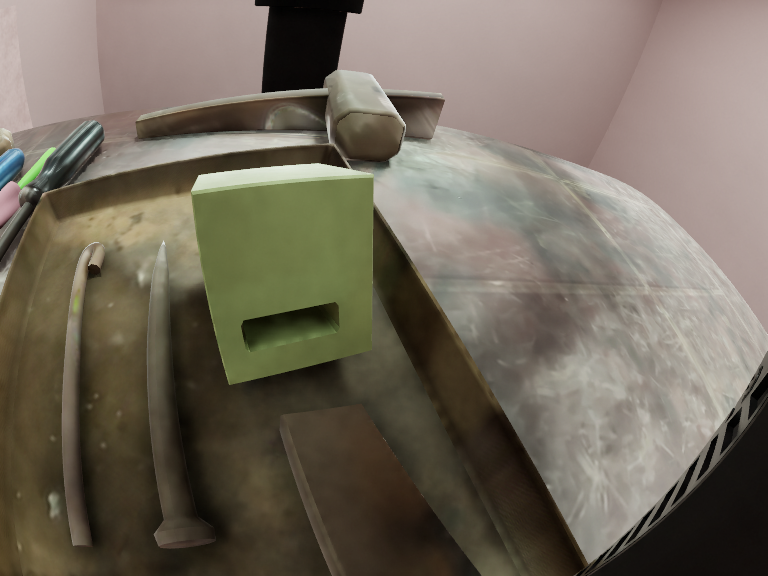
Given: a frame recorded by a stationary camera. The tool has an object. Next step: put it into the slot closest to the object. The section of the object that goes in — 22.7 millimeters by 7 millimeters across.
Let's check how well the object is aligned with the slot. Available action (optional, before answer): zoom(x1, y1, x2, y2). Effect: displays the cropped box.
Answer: zoom(130, 186, 520, 576)
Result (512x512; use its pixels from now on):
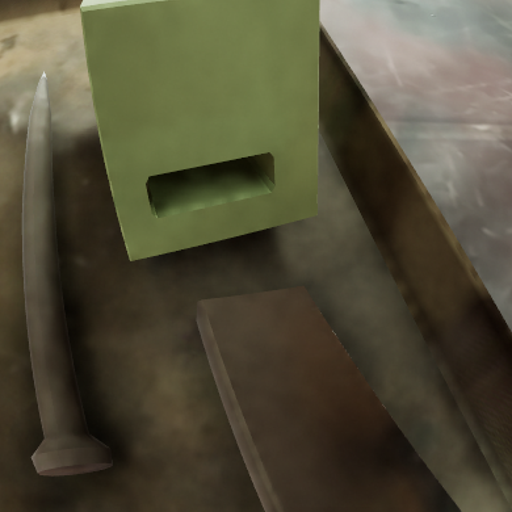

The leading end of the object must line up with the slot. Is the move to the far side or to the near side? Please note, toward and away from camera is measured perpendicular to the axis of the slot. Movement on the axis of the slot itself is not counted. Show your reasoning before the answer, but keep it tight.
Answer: Leading end at (251, 302), slot at (213, 185)
Gap along the axis ≈ 11.2 mm
Pushed straight in, it lands at (233, 267)
Its miss has a component of 82.5 px to the far side
Scale that way ≈ 4.01 px/mm
Offset = 82.5 / 4.01 = 20.6 mm
Answer: Near side

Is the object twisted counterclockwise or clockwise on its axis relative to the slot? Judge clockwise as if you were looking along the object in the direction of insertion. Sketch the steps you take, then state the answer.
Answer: Across its leading end, its midline runs from (195, 307) to (302, 295)
Matched to the slot, that would run from (196, 315) to (303, 287)
So it's rolled about 12° clockwise
Answer: Clockwise

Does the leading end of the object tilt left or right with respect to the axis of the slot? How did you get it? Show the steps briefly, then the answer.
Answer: Leading end at (251, 302)
30 mm back along its center line: (313, 430)
If it were straight, that would be at (320, 426)
The difference has a component of 8.3 px left
At about 6.55 px/mm, that's 8.3 / 6.55 = 1.3 mm
Its back end leans asin(1.3 / 30) = 2° that way, so its leading end points right
Answer: Right
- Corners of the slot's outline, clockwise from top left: (144, 177), (273, 151), (275, 191), (153, 219)
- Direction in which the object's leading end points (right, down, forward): [-0.43, -0.40, 0.81]
